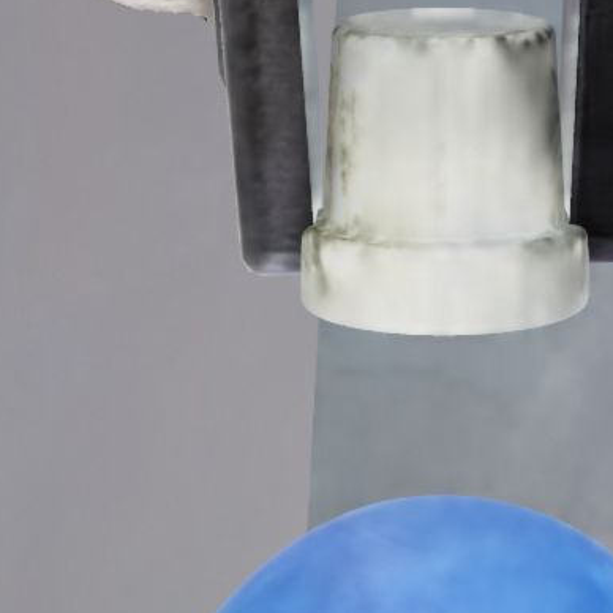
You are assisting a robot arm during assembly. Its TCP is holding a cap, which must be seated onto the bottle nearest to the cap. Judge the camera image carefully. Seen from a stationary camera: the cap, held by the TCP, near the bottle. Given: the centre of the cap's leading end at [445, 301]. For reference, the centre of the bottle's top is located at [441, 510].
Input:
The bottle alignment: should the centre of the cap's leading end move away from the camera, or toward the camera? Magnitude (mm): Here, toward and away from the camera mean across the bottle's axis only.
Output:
away, 7.1 mm
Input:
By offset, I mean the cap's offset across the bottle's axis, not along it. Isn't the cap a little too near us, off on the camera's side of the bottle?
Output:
Yes
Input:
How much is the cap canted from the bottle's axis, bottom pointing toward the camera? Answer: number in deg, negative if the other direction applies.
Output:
1
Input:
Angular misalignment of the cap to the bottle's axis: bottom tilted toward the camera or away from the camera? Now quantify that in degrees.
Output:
toward, 1 deg
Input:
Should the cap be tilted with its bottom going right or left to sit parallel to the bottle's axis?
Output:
left
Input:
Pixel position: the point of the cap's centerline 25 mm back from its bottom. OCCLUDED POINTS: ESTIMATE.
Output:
[444, 21]
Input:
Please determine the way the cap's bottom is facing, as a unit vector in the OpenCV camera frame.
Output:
[-0.01, 0.96, 0.26]
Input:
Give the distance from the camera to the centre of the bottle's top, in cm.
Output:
27.9 cm
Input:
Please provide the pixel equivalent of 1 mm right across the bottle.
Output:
10.7
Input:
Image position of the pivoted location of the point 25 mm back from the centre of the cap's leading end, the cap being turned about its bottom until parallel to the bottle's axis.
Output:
[461, 22]
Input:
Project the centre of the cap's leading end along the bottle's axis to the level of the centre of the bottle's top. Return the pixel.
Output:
[431, 534]
